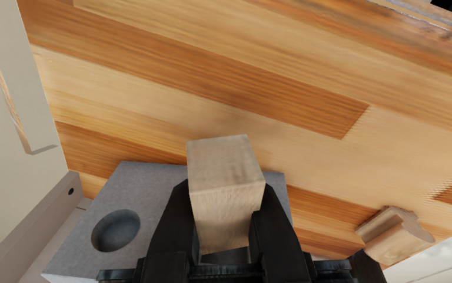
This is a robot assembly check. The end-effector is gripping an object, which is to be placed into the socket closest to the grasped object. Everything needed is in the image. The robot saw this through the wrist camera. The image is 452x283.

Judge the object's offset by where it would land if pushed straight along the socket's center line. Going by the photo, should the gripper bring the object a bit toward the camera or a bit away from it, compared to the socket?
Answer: A bit toward the camera, 2.1 mm.
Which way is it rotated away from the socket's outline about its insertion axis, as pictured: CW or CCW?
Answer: CCW
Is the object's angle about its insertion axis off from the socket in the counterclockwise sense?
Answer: Yes.
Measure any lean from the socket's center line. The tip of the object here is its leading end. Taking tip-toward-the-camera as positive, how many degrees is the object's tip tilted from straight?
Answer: -5 degrees
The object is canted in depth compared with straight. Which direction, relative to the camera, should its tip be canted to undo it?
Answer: Toward the camera
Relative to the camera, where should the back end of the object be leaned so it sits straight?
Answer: Away from the camera
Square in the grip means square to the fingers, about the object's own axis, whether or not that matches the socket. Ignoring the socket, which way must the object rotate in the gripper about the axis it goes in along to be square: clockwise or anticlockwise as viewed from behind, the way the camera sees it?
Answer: clockwise
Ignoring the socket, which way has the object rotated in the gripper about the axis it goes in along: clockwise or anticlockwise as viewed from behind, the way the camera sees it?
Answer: anticlockwise
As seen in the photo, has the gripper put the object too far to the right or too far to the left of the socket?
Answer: It has put it too far to the left.
